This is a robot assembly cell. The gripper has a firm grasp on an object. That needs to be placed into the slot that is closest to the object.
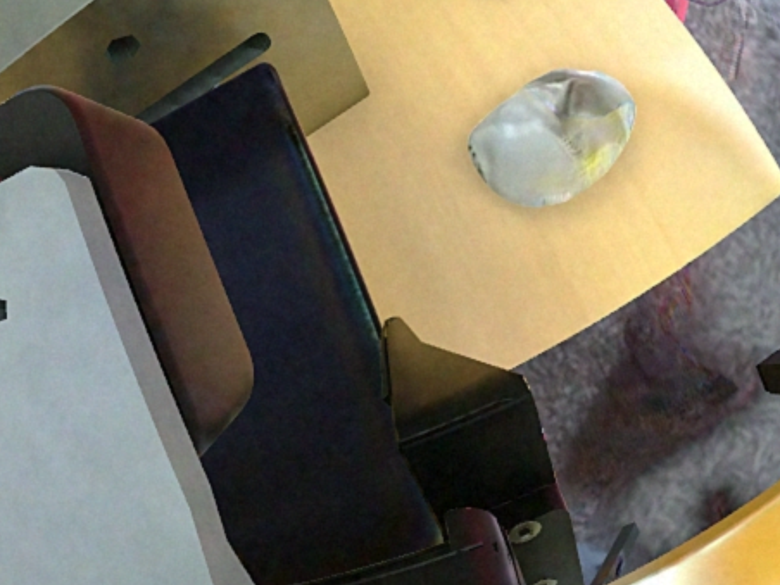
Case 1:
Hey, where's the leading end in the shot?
[179, 113]

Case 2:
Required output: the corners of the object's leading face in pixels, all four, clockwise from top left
[89, 153], [265, 56], [274, 70], [102, 164]

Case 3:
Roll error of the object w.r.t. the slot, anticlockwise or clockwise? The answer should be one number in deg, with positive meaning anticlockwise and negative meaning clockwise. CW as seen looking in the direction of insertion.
0

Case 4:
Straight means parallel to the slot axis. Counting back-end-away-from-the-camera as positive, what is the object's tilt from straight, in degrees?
-9 degrees

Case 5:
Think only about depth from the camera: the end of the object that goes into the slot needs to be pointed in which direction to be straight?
Toward the camera

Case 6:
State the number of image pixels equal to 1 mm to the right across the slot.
2.8

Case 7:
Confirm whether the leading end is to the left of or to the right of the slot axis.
left

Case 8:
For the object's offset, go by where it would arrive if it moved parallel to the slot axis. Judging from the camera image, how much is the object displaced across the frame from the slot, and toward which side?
2.0 mm toward the left

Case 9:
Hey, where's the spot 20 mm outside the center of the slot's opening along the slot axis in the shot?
[200, 141]

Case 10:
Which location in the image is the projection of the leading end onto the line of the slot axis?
[182, 107]

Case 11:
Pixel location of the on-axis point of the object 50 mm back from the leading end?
[210, 230]

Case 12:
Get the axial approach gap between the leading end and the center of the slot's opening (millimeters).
4.2 mm

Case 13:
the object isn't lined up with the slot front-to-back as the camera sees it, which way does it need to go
forward, toward the camera

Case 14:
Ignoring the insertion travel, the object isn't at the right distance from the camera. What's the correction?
Bring it closer to the camera.

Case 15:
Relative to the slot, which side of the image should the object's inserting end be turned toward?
Left

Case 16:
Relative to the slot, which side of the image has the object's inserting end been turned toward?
Right

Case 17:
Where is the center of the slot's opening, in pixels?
[178, 99]

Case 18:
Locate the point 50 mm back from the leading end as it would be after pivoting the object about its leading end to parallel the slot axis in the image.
[238, 230]

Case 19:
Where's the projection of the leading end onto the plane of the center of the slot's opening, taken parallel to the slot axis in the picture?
[174, 104]
